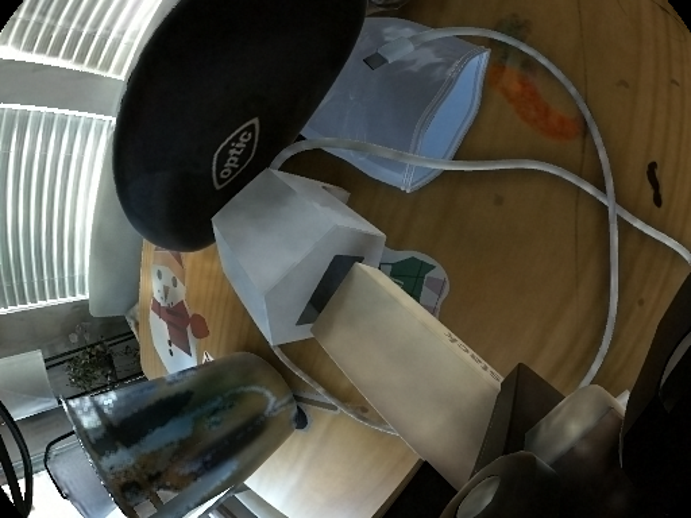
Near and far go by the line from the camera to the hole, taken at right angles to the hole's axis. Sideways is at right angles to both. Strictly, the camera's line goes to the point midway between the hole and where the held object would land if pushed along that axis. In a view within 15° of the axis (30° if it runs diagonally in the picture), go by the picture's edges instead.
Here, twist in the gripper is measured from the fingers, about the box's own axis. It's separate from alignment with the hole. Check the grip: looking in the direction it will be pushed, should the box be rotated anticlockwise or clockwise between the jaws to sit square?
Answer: It should be rotated anticlockwise between the jaws.
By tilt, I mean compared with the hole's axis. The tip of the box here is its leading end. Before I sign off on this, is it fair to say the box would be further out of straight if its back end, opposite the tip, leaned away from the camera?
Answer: No
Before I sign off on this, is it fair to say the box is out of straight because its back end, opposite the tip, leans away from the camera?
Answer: No
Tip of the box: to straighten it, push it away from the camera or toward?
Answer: Toward
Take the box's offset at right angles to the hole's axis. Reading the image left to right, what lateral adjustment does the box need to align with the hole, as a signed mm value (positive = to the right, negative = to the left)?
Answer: -1.5 mm
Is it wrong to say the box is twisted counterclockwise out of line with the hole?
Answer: Yes
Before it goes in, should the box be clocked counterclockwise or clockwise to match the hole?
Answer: counterclockwise
